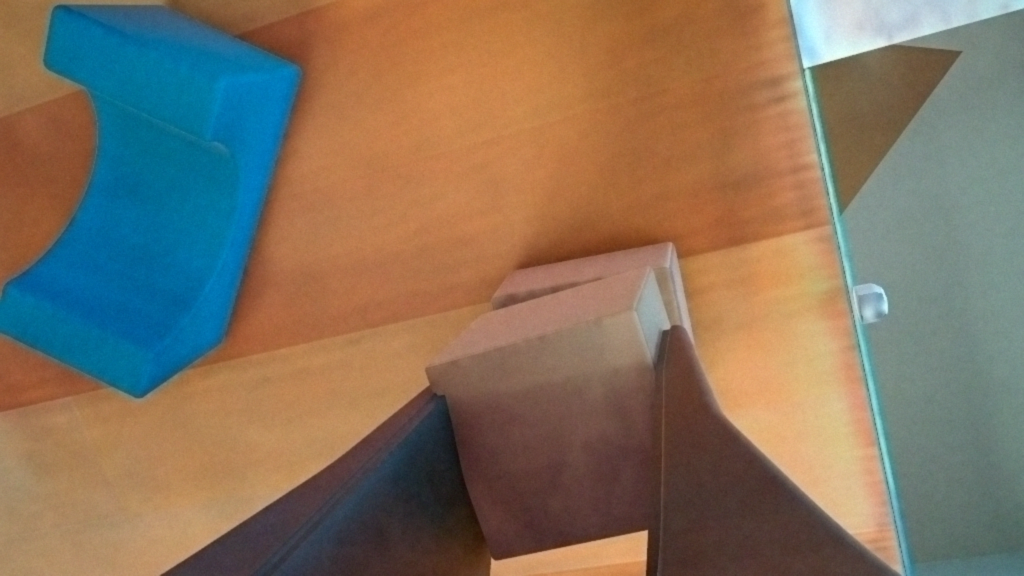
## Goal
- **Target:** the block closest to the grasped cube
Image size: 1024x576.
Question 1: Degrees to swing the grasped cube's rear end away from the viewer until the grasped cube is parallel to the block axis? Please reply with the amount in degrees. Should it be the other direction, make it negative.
+5

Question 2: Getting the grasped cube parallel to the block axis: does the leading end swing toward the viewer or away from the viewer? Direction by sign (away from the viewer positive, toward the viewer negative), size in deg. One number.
-5

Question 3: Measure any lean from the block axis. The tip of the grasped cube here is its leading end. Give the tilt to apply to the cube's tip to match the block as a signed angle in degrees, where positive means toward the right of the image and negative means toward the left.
-2°

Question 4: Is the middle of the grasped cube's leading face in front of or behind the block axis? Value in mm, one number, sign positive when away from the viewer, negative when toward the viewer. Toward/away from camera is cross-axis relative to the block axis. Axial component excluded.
+0.3

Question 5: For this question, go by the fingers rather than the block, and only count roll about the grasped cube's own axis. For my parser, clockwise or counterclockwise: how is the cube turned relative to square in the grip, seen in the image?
counterclockwise

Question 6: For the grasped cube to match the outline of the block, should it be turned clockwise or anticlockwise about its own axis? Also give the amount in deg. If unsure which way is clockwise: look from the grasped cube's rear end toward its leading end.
6° clockwise

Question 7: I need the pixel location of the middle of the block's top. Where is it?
(596, 363)

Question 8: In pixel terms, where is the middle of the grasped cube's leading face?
(590, 374)

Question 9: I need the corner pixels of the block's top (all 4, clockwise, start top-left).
(487, 296), (671, 264), (705, 430), (528, 452)

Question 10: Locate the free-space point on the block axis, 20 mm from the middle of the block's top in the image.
(580, 416)

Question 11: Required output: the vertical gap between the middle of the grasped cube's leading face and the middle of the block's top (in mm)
4.1

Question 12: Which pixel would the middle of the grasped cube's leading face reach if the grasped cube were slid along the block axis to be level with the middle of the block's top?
(593, 364)

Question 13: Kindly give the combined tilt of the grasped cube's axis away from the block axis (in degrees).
6
